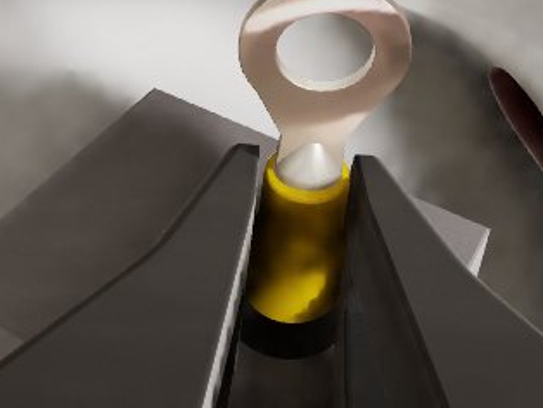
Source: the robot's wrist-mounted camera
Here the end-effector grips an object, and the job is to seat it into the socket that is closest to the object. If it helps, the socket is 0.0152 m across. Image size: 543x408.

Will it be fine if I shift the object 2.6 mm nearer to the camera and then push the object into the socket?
No. That move goes the wrong way. Swing the object's back end 4.7° further from the camera, pivoting on its leading end. Move the object 2.6 mm further from the camera. Then push it straight in.
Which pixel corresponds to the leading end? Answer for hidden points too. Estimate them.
(291, 281)
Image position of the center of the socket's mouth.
(287, 309)
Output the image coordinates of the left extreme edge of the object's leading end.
(240, 274)
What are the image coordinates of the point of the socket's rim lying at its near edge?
(280, 358)
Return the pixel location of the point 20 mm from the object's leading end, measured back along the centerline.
(308, 163)
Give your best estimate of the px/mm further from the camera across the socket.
6.2
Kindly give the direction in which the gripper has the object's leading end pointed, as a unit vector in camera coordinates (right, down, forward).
[-0.14, 0.80, 0.58]
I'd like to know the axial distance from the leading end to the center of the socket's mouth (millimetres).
7.8
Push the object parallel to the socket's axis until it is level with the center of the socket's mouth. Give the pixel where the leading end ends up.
(285, 325)
